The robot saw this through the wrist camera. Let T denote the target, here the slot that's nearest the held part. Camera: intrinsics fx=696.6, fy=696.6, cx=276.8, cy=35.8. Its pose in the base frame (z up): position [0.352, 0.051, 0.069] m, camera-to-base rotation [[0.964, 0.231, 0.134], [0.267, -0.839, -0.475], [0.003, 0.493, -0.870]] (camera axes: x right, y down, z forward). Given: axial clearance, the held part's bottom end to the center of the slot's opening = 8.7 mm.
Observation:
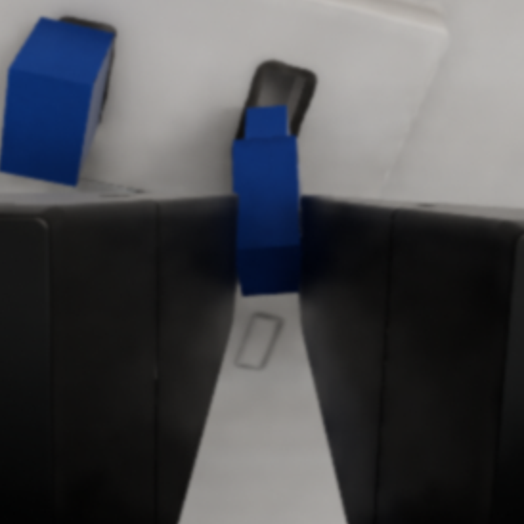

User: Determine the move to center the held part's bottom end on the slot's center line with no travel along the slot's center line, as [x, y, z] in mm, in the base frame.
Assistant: [0.0, 0.6, 0.0]
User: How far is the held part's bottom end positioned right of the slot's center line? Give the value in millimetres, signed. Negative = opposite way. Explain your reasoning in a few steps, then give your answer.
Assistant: Leading end at x=272, y=149, slot at x=273, y=116
Gap along the axis ≈ 8.7 mm
Pushed straight in, it lands at x=272, y=119
Its miss has a component of 1.1 px left
Scale that way ≈ 5.43 px/mm
Offset = 1.1 / 5.43 = 0.2 mm
Final answer: -0.2
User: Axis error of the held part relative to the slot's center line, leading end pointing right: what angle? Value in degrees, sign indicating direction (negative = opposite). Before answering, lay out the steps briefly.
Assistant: Leading end at x=272, y=149
20 mm back along its center line: x=271, y=236
If it were straight, that would be at x=271, y=234
The difference has a component of 0.6 px left
At about 6.73 px/mm, that's 0.6 / 6.73 = 0.1 mm
Its rear end leans asin(0.1 / 20) = 0° that way
Final answer: 0
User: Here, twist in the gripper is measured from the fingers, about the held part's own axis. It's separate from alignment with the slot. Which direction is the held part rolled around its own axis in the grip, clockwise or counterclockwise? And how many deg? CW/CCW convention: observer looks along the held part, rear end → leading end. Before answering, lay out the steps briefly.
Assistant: Across its leading end, its midline runs from x=252, y=150 to x=291, y=147
Square in the fingers, that would run from x=252, y=148 to x=291, y=149
So it's rolled about 8° counterclockwise
Final answer: 8° counterclockwise
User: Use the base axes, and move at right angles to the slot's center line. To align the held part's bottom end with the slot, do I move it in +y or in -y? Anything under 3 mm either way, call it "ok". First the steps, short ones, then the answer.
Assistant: Move right ≈ 0.2 mm, along [0.97, 0.26, 0.00]
Move away from the camera ≈ -0.6 mm, along [0.26, -0.97, 0.00]
y: 0.2 × 0.26 + -0.6 × -0.97 = 0.6 mm
Final answer: ok
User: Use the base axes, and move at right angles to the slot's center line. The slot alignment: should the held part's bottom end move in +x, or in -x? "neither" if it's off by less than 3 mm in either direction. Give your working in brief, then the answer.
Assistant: Move right ≈ 0.2 mm, along [0.97, 0.26, 0.00]
Move away from the camera ≈ -0.6 mm, along [0.26, -0.97, 0.00]
x: 0.2 × 0.97 + -0.6 × 0.26 = 0.0 mm
Final answer: neither
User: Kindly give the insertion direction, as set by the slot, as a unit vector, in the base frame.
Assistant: [0.00, 0.00, -1.00]
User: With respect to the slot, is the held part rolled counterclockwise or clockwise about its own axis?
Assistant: counterclockwise
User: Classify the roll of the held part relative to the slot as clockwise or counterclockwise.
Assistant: counterclockwise
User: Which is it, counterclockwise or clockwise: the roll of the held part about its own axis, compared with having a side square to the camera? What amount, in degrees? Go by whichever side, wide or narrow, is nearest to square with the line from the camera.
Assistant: 7° counterclockwise
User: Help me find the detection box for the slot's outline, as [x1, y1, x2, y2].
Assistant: [240, 69, 308, 160]
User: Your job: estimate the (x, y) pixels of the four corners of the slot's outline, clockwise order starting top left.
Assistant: x=267, y=69, x=308, y=78, x=278, y=160, x=240, y=152
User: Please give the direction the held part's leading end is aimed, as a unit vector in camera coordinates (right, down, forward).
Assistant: [0.00, -0.51, 0.86]
